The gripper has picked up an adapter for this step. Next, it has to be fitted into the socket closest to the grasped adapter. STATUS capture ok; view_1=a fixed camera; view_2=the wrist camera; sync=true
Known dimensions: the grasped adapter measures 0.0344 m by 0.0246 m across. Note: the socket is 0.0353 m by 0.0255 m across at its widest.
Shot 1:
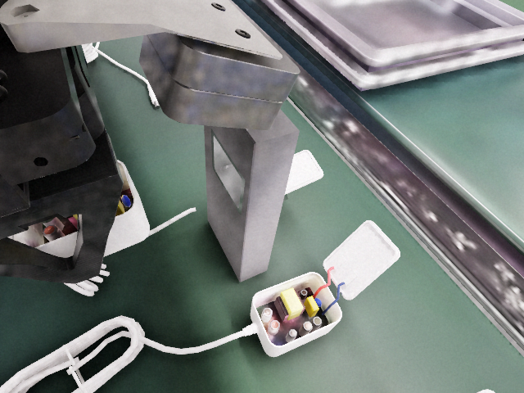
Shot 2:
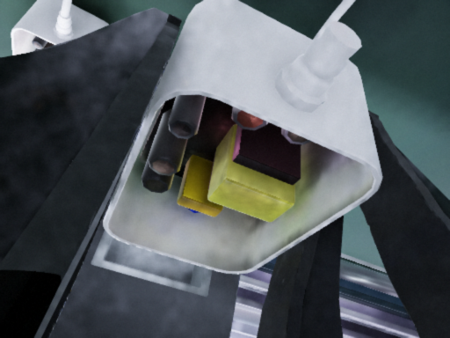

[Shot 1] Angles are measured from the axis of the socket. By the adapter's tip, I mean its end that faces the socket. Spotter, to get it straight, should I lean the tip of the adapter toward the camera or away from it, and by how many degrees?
Away from the camera, 7°

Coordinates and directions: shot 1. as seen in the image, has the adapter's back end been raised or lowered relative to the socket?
it's been lowered.

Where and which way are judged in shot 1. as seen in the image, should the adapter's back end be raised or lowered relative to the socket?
it should be raised.

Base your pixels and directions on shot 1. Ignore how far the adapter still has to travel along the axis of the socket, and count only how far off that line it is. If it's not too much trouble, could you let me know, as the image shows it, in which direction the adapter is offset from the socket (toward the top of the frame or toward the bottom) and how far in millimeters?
Toward the top of the frame, 1.1 mm

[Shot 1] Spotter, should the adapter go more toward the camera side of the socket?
No
